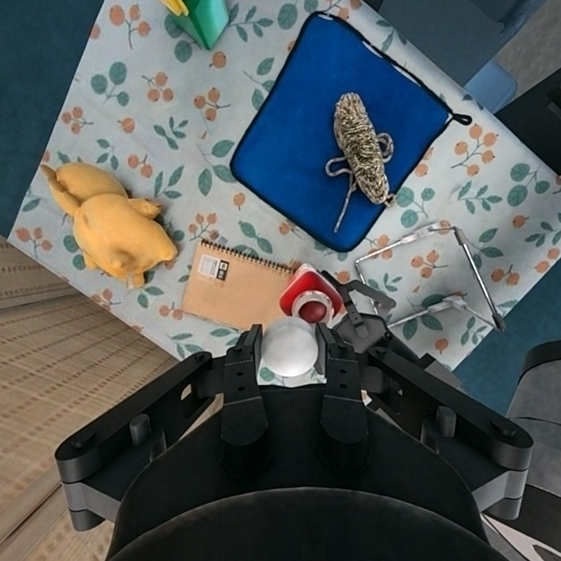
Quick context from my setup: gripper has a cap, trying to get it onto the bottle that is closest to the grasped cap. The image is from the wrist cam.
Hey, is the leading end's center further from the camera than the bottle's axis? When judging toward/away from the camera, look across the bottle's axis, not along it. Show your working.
Leading end at (289, 340), bottle at (313, 316)
Gap along the axis ≈ 29.1 mm
Pushed straight on, it lands at (290, 326)
Its miss has a component of 9.3 px further from the camera
Scale that way ≈ 1.06 px/mm
Offset = 9.3 / 1.06 = 8.8 mm
So: yes
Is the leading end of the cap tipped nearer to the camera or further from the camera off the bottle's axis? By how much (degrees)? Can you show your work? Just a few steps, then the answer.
If it were straight, the cap would be seen about 25° from end-on
It's seen about 30° from end-on
Its tail end leans 30 - 25 = 5° further from the camera, so its leading end points nearer to the camera
So: nearer, 5°
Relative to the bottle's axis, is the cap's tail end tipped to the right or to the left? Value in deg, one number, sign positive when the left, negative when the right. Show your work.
Leading end at (289, 340)
10 mm back along its center line: (289, 347)
If it were straight, that would be at (288, 346)
The difference has a component of 0.7 px to the right
At about 1.37 px/mm, that's 0.7 / 1.37 = 0.5 mm
Its tail end leans asin(0.5 / 10) = 3° that way, so its leading end points to the left
So: -3
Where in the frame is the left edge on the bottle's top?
(295, 317)
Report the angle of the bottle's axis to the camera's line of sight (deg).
19°
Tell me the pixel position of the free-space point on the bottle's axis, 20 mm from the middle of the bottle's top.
(315, 324)
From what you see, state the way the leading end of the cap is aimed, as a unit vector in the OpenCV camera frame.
[0.00, -0.25, 0.97]
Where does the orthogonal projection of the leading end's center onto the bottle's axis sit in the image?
(316, 328)
